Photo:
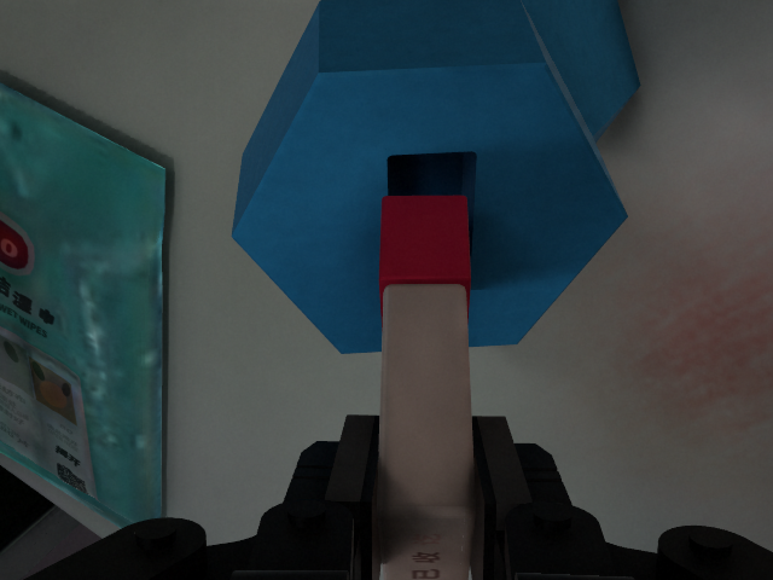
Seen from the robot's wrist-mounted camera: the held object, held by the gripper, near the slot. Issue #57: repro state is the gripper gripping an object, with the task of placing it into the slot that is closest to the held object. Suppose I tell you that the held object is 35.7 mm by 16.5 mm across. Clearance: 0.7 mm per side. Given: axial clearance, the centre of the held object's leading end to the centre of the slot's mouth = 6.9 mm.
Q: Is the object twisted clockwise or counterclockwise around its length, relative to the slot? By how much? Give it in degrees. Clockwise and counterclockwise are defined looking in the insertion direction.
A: 0.7 deg counterclockwise
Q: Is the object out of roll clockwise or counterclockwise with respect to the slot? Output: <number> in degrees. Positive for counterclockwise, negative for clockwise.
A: 0.7
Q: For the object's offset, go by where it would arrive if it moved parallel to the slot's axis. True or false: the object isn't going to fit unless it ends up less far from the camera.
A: True
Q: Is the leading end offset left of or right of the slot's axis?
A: left
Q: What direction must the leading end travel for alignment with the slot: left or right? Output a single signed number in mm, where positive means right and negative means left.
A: 2.2
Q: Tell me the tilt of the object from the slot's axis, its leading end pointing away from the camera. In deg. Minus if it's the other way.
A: -10.4
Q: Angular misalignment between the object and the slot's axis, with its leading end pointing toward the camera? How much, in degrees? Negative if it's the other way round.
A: 10.4
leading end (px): (424, 254)
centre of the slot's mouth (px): (431, 228)
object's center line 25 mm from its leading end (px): (424, 354)
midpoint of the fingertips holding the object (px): (426, 483)
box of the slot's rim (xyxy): [386, 151, 476, 296]
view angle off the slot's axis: 37.2 deg
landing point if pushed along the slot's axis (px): (421, 234)
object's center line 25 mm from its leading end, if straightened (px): (435, 337)
